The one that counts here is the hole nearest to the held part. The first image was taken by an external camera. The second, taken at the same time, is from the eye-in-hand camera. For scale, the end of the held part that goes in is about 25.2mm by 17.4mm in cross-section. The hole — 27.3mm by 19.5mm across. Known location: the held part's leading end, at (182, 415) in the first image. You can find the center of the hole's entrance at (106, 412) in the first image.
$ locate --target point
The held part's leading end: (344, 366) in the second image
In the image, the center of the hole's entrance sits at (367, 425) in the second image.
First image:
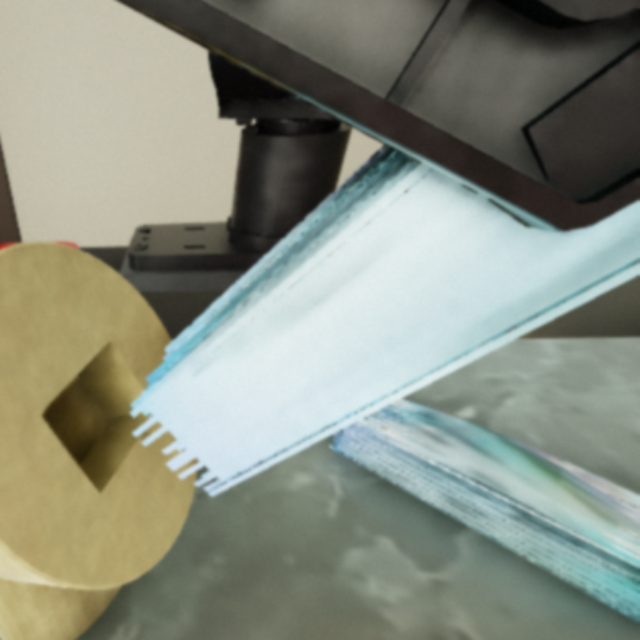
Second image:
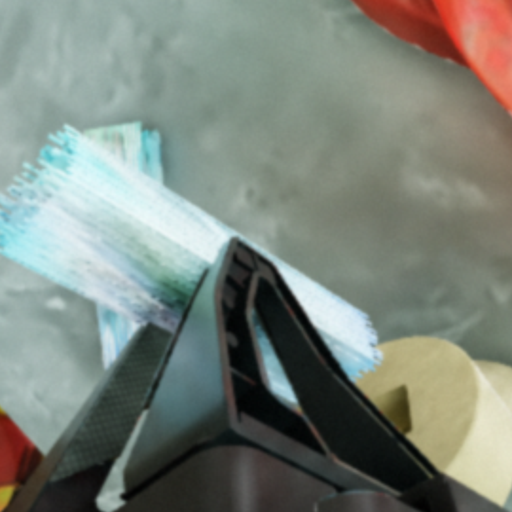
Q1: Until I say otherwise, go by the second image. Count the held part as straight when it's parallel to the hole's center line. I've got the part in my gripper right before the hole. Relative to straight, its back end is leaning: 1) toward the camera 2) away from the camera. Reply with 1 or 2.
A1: 1

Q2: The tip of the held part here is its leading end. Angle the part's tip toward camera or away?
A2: toward

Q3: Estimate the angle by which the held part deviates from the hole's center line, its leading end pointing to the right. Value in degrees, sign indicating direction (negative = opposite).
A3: 15

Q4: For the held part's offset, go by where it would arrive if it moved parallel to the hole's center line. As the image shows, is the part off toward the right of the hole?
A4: Yes

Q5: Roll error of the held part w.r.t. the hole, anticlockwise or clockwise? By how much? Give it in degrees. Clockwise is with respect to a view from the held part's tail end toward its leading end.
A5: 0°

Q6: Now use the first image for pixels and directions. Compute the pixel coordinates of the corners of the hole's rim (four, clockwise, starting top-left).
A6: (111, 338), (156, 411), (101, 495), (38, 415)

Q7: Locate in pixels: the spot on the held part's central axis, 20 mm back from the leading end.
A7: (291, 334)

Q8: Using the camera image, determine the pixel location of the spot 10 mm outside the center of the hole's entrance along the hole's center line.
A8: (144, 401)

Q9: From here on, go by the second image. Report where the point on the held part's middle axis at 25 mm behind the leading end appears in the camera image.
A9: (279, 330)

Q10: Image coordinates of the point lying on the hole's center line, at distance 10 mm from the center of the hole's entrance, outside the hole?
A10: (347, 402)

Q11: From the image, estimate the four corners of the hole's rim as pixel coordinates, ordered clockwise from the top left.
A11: (327, 421), (406, 382), (413, 430), (327, 470)

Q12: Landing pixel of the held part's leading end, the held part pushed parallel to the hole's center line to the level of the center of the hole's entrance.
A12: (383, 413)

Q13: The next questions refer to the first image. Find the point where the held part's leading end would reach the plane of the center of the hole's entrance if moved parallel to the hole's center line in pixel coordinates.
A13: (98, 436)
